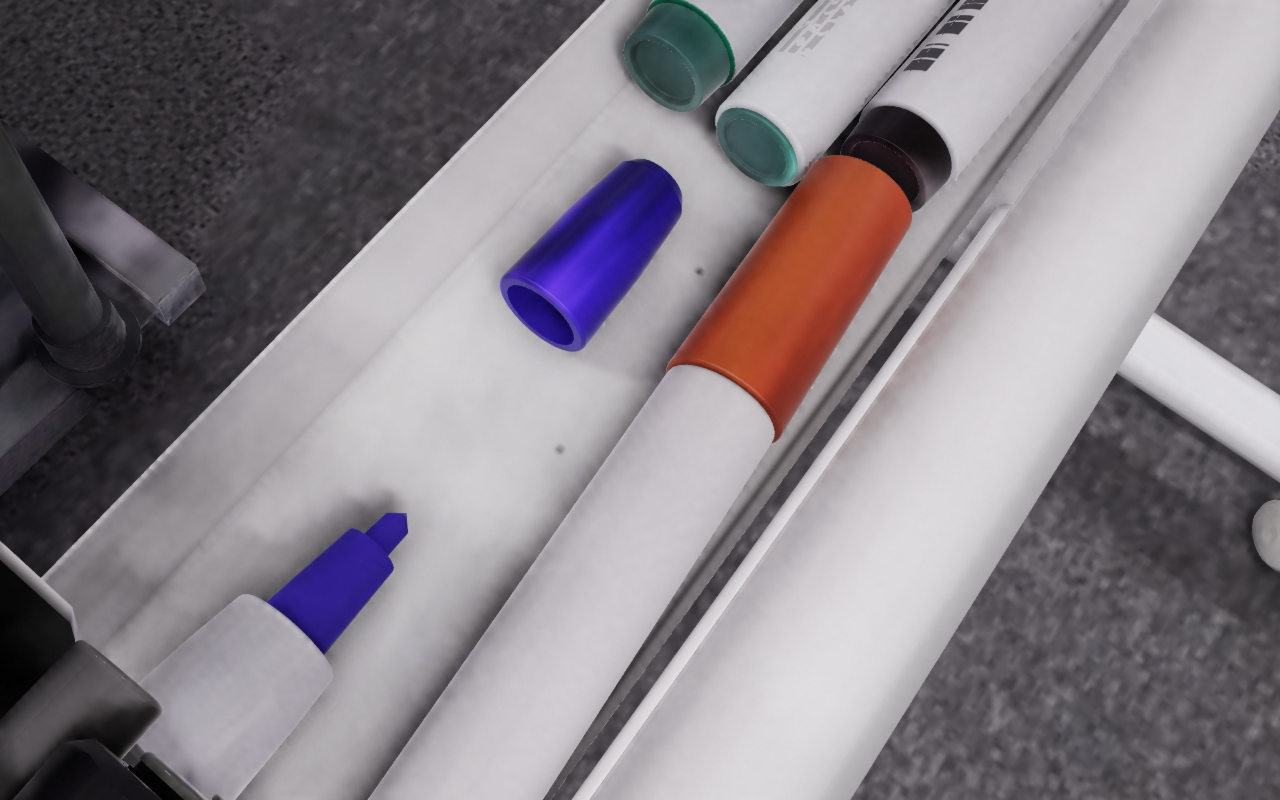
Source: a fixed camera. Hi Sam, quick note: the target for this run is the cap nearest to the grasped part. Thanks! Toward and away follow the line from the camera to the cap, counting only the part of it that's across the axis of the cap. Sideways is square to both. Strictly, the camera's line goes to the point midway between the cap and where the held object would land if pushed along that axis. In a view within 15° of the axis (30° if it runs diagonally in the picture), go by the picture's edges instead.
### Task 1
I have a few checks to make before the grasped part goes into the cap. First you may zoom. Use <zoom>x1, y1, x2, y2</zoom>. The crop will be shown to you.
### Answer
<zoom>130, 180, 750, 800</zoom>
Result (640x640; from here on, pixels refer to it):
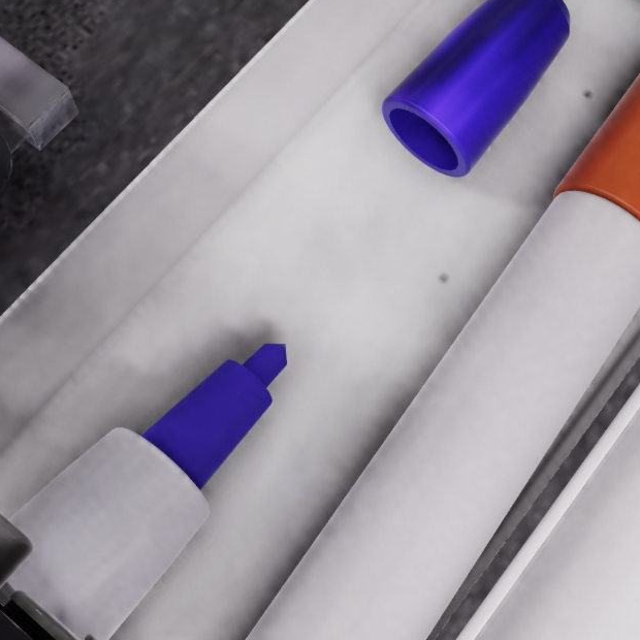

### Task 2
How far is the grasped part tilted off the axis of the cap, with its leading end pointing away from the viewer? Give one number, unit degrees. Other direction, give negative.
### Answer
8

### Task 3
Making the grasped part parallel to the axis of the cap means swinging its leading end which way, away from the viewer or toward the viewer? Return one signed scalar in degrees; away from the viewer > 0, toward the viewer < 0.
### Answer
-8

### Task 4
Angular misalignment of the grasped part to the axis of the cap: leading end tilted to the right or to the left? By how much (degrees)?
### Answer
Right, 3°

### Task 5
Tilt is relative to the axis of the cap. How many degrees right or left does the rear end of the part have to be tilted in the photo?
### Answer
3° right.

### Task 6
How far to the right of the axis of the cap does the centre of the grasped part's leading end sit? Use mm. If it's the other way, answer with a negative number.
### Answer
4

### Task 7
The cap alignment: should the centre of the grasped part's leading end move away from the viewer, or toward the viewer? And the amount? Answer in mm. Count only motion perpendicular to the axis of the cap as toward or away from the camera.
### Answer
Toward, 2 mm
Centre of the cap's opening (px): [423, 139]
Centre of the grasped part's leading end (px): [285, 343]
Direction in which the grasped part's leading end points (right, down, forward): [0.58, -0.65, 0.50]
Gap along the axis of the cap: 33 mm
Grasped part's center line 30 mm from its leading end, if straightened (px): [123, 531]
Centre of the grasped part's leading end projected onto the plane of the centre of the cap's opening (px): [441, 162]
